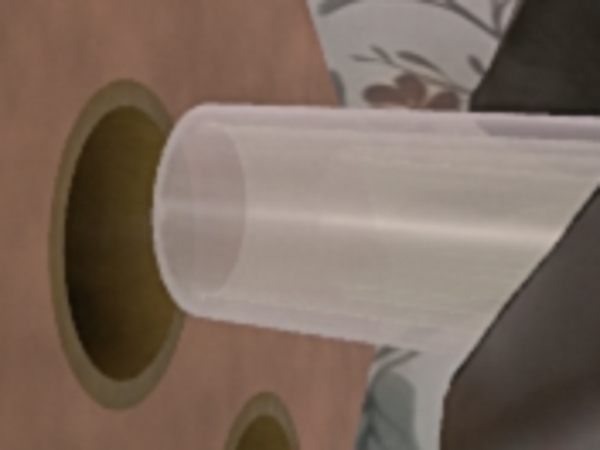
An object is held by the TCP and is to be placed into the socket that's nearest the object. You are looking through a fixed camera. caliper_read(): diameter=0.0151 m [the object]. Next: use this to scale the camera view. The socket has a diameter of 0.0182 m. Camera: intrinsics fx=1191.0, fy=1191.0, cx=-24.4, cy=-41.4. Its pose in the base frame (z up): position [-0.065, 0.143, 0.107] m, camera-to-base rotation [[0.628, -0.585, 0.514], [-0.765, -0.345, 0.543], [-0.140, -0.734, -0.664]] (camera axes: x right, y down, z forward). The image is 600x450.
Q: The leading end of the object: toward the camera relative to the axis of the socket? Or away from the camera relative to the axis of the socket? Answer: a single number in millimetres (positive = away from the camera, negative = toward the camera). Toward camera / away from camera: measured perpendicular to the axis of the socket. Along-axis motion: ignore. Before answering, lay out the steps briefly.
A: Leading end at (205,208), socket at (129,240)
Gap along the axis ≈ 2.2 mm
Pushed straight in, it lands at (178,207)
Its miss has a component of 47.8 px away from the camera
Scale that way ≈ 6.11 px/mm
Offset = 47.8 / 6.11 = 7.8 mm
=> 7.8
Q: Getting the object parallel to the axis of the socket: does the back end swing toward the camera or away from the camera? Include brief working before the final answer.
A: If it were straight, the object would be seen about 67° from end-on
It's seen about 61° from end-on
Its back end leans 67 - 61 = 6° toward the camera, so its leading end points away from the camera
=> away
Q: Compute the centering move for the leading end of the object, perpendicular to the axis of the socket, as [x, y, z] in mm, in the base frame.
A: [-6.8, -0.6, 4.6]
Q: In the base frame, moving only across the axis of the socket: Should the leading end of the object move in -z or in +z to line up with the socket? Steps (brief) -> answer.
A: Move down in the image ≈ 2.4 mm, along [-0.71, -0.41, -0.57]
Move away from the camera ≈ -7.8 mm, along [0.64, -0.06, -0.76]
z: 2.4 × -0.57 + -7.8 × -0.76 = 4.6 mm
=> +z
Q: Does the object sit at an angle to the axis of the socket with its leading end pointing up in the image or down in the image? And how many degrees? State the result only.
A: up, 2 deg
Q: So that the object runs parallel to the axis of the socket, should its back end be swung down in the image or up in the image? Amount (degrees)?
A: up, 2 deg
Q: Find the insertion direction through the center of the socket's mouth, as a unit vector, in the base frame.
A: [-0.28, 0.91, -0.30]
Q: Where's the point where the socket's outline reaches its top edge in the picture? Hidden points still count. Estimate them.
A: (133,105)
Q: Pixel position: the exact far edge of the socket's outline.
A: (185,241)
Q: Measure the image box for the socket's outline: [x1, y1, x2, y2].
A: [63, 106, 185, 381]
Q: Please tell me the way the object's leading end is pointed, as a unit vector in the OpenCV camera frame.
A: [-0.77, 0.05, 0.63]
